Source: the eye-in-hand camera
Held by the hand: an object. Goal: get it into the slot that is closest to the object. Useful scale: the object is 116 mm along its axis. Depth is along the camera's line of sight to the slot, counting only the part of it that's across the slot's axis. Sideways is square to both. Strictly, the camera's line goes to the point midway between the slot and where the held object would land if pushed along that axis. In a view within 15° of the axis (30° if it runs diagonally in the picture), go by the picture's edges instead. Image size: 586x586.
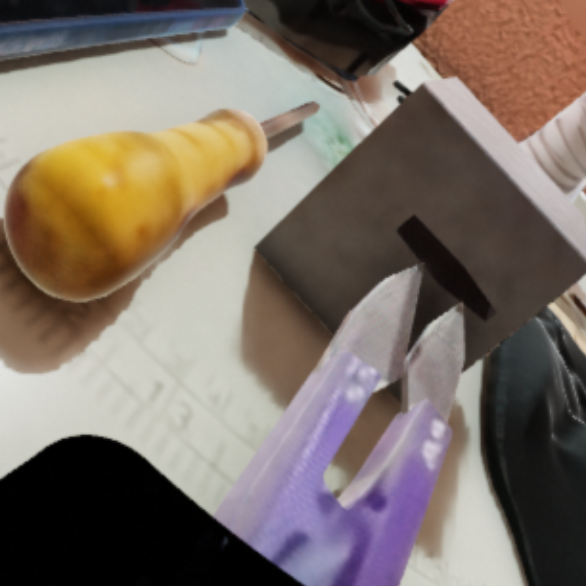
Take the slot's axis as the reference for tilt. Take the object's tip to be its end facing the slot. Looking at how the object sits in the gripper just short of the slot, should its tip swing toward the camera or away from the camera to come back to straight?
Its tip should swing 14° away from the camera.

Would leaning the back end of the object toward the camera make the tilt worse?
No

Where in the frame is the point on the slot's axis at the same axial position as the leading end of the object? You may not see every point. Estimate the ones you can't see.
x=440, y=284

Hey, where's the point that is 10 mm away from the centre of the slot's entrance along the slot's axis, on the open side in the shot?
x=440, y=286

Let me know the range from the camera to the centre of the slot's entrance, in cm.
14.8 cm

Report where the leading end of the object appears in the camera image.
x=441, y=283

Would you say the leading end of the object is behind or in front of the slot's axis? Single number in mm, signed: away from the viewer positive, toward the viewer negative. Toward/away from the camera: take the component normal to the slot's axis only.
-0.3

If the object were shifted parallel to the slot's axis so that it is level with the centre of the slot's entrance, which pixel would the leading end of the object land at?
x=448, y=270

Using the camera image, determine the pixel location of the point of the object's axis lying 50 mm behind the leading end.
x=358, y=446

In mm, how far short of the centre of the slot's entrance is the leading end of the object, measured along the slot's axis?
9.0 mm

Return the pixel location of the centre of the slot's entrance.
x=447, y=271

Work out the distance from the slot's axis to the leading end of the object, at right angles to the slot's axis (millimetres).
0.3 mm
